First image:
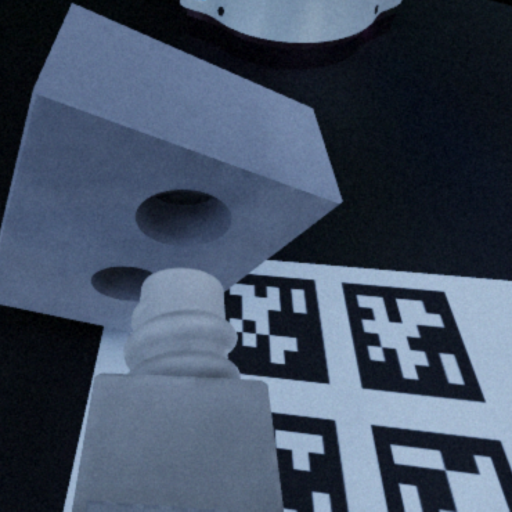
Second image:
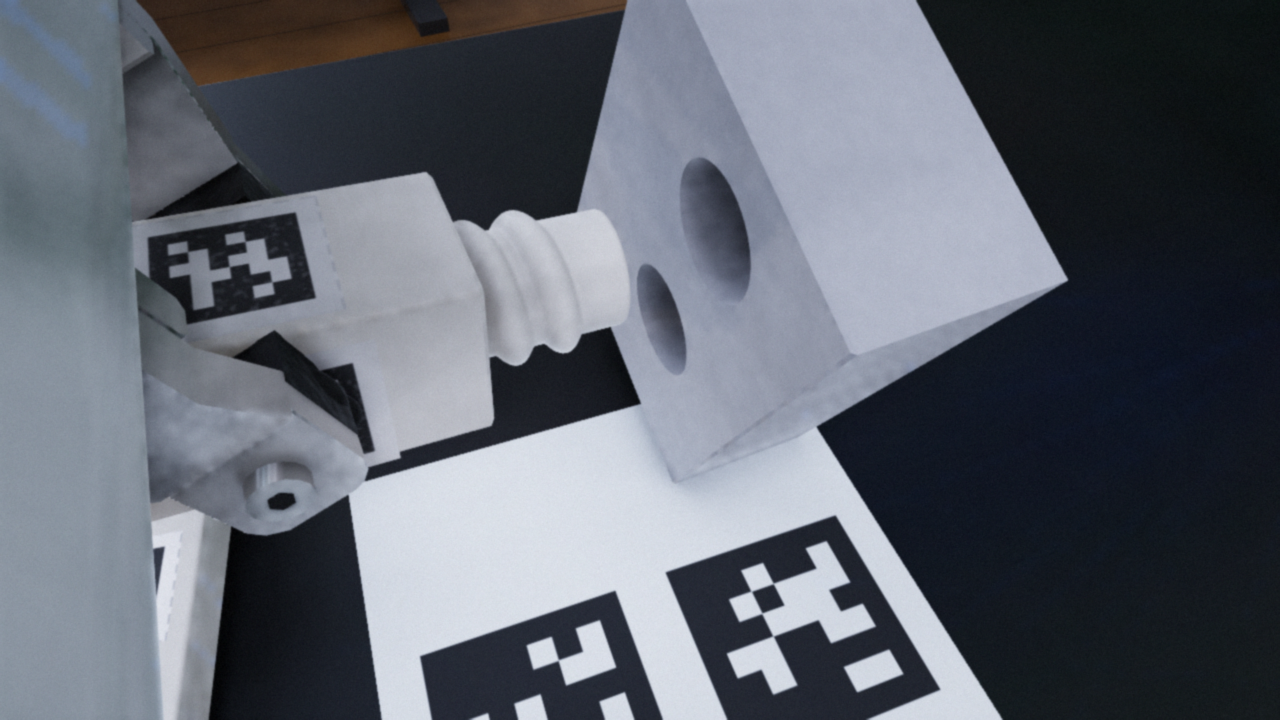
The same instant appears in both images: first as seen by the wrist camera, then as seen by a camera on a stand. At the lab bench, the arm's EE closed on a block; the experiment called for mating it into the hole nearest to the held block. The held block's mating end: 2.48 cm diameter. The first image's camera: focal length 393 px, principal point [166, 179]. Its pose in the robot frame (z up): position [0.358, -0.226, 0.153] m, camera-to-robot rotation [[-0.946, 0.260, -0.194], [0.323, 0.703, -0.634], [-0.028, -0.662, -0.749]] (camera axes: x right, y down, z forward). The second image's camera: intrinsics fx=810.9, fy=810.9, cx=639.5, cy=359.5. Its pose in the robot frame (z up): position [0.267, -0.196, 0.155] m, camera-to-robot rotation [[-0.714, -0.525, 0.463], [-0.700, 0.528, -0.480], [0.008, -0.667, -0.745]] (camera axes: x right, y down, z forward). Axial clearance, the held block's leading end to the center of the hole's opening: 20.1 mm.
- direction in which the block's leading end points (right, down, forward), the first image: [0.05, -0.70, 0.72]
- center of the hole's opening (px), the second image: [712, 232]
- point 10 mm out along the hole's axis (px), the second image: [661, 247]

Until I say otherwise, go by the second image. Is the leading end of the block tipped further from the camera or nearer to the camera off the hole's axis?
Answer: further

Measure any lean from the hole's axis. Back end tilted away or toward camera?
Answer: toward
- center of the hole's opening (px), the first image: [183, 220]
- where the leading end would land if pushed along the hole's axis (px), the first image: [183, 222]
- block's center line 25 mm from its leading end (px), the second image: [464, 299]
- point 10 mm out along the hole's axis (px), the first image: [182, 251]

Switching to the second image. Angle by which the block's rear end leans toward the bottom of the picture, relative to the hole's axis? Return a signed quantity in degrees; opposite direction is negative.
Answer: -3

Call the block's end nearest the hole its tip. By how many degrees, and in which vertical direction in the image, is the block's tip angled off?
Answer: 3° down
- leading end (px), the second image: [608, 267]

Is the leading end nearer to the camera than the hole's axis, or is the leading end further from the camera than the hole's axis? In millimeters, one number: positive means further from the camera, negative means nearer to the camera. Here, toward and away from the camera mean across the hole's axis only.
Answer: 0
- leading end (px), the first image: [182, 289]
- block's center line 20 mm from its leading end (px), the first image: [180, 375]
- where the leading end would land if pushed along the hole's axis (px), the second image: [712, 236]
